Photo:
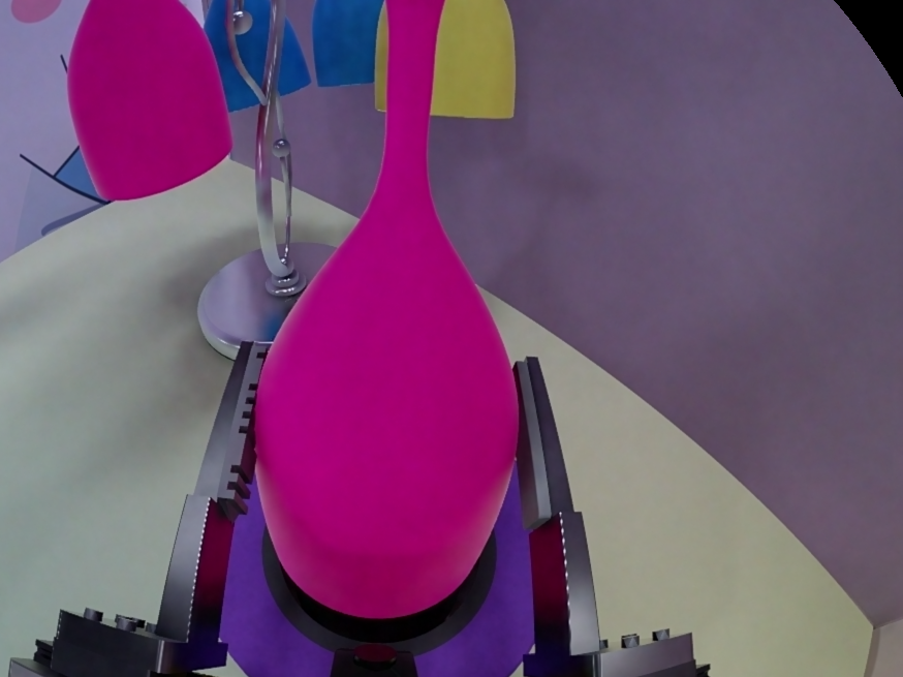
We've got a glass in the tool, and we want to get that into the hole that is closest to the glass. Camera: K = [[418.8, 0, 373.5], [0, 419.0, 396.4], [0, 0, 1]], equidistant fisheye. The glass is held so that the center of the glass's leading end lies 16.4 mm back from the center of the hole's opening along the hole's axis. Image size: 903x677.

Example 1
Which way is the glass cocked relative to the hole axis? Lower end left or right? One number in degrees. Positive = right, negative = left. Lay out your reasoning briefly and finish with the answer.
Lower end at [377, 517]
50 mm back along its center line: [384, 430]
If it were straight, that would be at [382, 447]
The difference has a component of 0.9 px right
At about 3.53 px/mm, that's 0.9 / 3.53 = 0.3 mm
Its top leans asin(0.3 / 50) = 0° that way
=> 0

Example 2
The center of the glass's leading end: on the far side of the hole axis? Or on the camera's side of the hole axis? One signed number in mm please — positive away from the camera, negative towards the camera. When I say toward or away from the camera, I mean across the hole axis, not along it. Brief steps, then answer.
Lower end at [377, 517], hole at [380, 542]
Gap along the axis ≈ 16.4 mm
Pushed straight in, it lands at [376, 532]
Its miss has a component of 10.2 px away from the camera
Scale that way ≈ 2.24 px/mm
Offset = 10.2 / 2.24 = 4.6 mm
=> +4.6

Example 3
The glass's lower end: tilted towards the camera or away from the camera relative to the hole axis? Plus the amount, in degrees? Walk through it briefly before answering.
Lower end at [377, 517]
50 mm back along its center line: [384, 430]
If it were straight, that would be at [382, 447]
The difference has a component of 18.0 px away from the camera
At about 2.93 px/mm, that's 18.0 / 2.93 = 6.1 mm
Its top leans asin(6.1 / 50) = 7° that way, so its lower end points towards the camera
=> Towards, 7 degrees
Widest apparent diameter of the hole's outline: 201 px
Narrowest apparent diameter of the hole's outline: 185 px
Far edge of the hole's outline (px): [386, 456]
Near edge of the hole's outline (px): [371, 643]
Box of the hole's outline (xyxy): [279, 456, 479, 643]
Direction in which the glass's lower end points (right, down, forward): [-0.03, 0.72, 0.69]
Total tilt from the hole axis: 7 degrees
